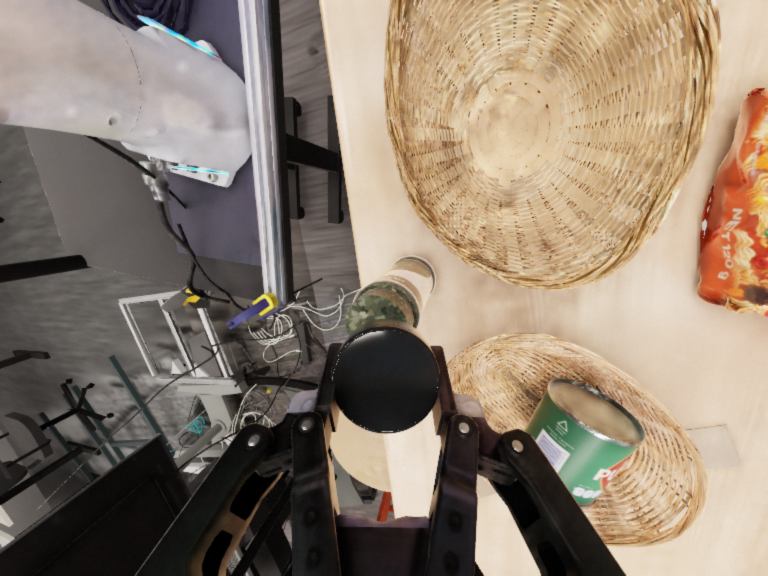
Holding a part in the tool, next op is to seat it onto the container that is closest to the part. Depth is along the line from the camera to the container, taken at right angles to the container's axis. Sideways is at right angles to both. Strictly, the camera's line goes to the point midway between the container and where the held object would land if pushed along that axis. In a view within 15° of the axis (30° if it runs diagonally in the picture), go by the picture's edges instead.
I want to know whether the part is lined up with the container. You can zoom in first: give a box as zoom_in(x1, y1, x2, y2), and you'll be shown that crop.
zoom_in(280, 250, 500, 470)
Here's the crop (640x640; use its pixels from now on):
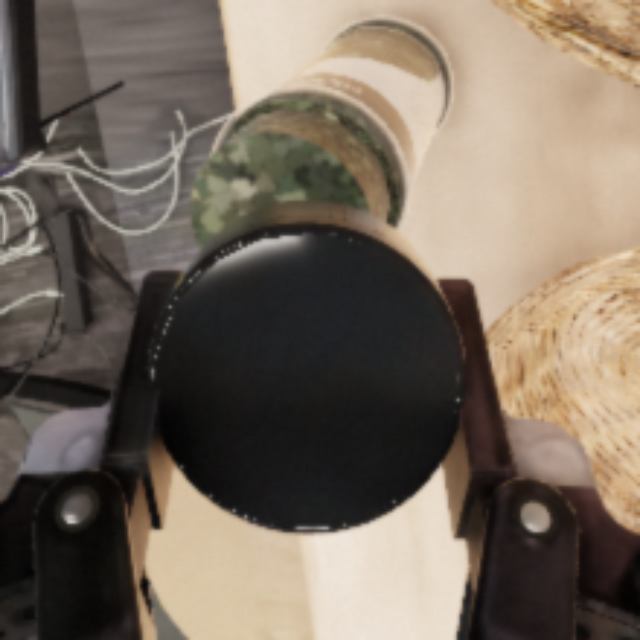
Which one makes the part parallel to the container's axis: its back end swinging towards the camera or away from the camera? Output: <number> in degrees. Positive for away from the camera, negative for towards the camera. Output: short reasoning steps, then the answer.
Leading end at (308, 336)
10 mm back along its center line: (307, 358)
If it were straight, that would be at (291, 370)
The difference has a component of 15.8 px towards the camera
At about 4.85 px/mm, that's 15.8 / 4.85 = 3.3 mm
Its back end leans asin(3.3 / 10) = 19° that way, so its leading end points away from the camera
Answer: 19
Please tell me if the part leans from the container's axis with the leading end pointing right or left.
left
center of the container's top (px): (278, 224)
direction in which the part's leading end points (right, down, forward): [0.03, -0.07, 1.00]
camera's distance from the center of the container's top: 16.3 cm
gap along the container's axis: 26.7 mm
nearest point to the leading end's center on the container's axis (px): (231, 286)
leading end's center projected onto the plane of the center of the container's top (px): (344, 266)
